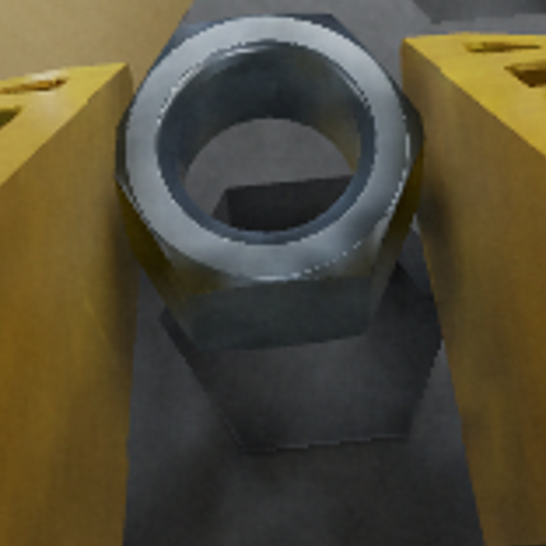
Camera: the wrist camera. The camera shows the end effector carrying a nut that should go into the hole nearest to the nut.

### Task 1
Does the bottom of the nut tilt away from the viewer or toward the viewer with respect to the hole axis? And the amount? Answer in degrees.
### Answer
away, 1 degree
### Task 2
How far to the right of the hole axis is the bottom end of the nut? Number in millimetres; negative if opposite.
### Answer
-3
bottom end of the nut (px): (269, 209)
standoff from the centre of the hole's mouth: 18 mm
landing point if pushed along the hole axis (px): (277, 306)
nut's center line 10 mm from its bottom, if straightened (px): (264, 144)
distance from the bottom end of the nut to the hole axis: 3 mm
